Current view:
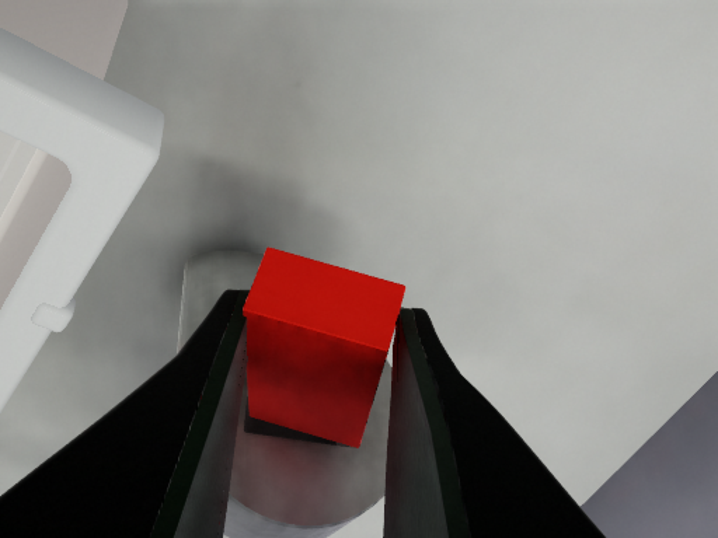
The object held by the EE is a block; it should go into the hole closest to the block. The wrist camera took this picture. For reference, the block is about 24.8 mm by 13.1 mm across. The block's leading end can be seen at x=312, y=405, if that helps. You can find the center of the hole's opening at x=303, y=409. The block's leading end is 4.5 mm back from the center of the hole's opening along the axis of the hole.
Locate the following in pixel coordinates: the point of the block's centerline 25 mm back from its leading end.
x=318, y=359
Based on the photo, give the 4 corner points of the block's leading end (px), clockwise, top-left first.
x=267, y=363, x=374, y=394, x=359, y=449, x=248, y=416
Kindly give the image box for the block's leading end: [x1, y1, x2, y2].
[248, 363, 374, 449]
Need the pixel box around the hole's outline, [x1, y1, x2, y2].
[243, 370, 359, 448]
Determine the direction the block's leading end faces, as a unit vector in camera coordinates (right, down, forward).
[-0.09, 0.50, 0.86]
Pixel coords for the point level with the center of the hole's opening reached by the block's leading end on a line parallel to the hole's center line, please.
x=306, y=412
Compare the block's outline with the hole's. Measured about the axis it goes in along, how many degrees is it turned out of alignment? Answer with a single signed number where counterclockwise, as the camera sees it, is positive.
-14 degrees
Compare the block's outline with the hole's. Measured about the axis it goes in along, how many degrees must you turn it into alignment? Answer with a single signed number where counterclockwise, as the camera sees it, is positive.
+14 degrees
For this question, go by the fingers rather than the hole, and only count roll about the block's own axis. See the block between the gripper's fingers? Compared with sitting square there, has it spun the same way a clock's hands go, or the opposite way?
It has spun the same way as a clock's hands, by 12°.
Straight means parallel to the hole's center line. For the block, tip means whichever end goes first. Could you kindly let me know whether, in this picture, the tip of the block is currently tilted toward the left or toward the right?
The tip is tilted toward the right.
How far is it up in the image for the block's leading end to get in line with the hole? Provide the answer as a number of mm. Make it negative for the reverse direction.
0.6
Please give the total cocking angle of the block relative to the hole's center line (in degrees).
15
